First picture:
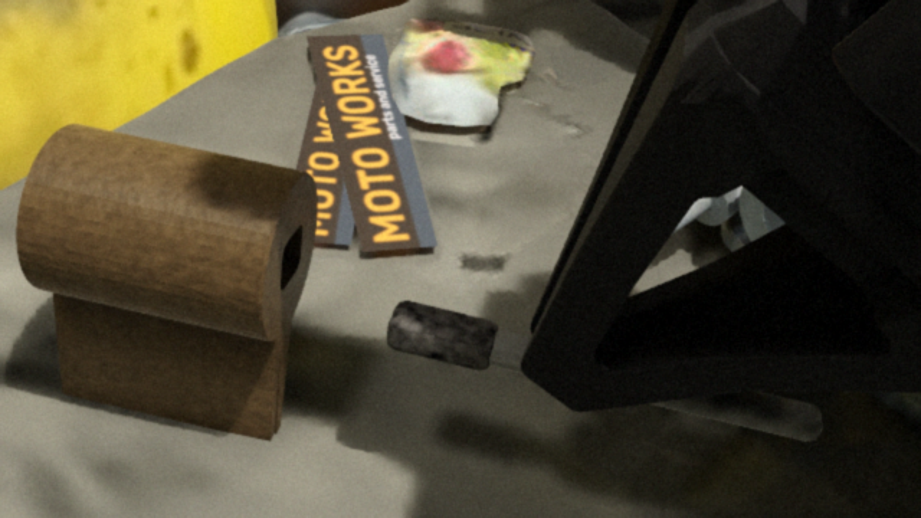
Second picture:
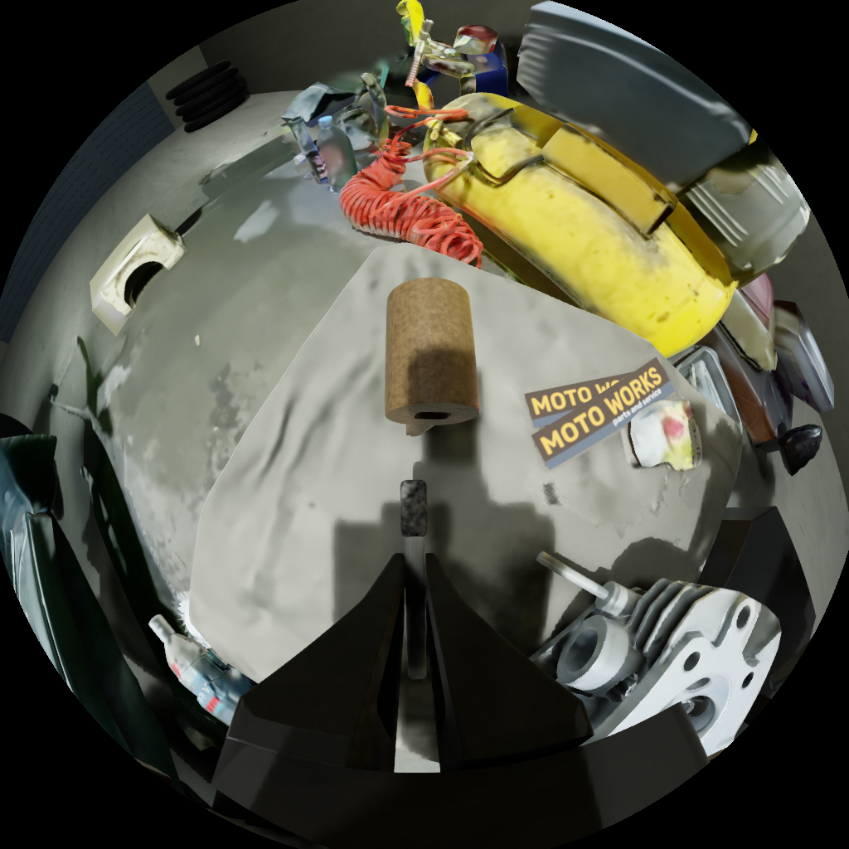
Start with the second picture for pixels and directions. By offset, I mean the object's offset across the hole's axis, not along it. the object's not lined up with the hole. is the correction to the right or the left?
to the right
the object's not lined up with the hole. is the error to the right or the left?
to the left
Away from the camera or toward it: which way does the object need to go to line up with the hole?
toward
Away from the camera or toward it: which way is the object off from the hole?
away
